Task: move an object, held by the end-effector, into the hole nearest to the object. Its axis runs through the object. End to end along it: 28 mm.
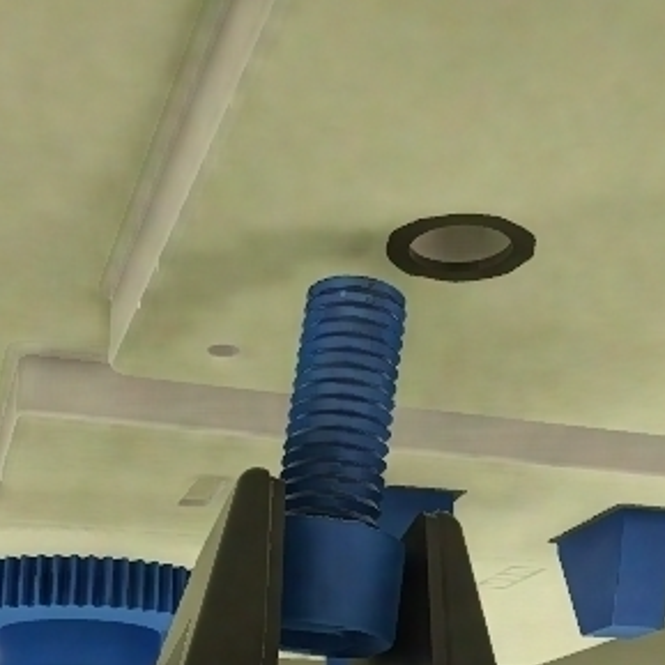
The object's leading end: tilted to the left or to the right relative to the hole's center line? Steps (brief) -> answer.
Leading end at (357, 298)
20 mm back along its center line: (327, 533)
If it were straight, that would be at (359, 536)
The difference has a component of 32.1 px to the left
At about 13.01 px/mm, that's 32.1 / 13.01 = 2.5 mm
Its back end leans asin(2.5 / 20) = 7° that way, so its leading end points to the right
Answer: Right

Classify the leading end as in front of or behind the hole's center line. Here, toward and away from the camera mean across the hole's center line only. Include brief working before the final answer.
Leading end at (357, 298), hole at (460, 249)
Gap along the axis ≈ 6.1 mm
Pushed straight in, it lands at (357, 230)
Its miss has a component of 21.4 px toward the viewer
Scale that way ≈ 5.48 px/mm
Offset = 21.4 / 5.48 = 3.9 mm
Answer: In front

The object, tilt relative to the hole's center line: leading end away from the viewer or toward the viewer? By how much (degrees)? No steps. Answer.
Away, 2°

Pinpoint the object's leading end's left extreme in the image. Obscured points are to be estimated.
(306, 293)

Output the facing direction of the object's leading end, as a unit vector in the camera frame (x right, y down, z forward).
[0.11, -0.94, 0.31]

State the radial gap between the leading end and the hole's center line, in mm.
9.5 mm
